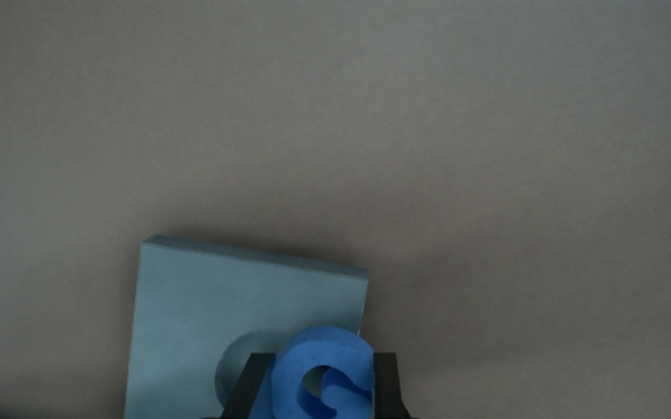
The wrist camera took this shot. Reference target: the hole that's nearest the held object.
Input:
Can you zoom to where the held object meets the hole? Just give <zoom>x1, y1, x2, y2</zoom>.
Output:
<zoom>190, 69, 540, 419</zoom>
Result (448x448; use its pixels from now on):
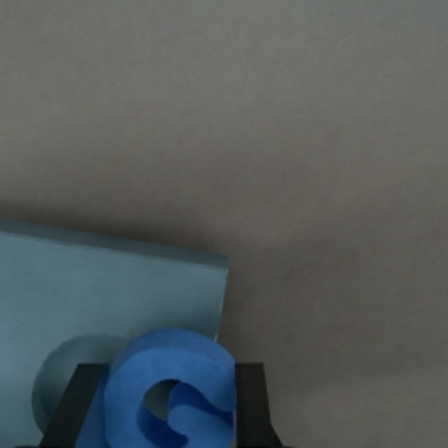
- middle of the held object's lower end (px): (173, 386)
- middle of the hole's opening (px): (102, 398)
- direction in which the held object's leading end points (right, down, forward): [0.05, -0.17, 0.98]
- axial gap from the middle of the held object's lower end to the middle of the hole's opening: 2.4 mm
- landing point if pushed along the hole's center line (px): (174, 382)
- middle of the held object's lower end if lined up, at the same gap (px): (100, 402)

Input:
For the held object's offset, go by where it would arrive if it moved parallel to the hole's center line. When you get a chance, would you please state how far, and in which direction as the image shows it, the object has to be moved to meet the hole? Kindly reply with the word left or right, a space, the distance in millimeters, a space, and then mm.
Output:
left 15.9 mm

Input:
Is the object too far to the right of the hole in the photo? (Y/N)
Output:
Y

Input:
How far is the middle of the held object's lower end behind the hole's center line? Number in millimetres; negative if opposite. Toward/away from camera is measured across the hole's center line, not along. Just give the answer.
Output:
-9.3

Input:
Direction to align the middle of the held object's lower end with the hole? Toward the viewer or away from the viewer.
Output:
away
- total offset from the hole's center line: 18.4 mm
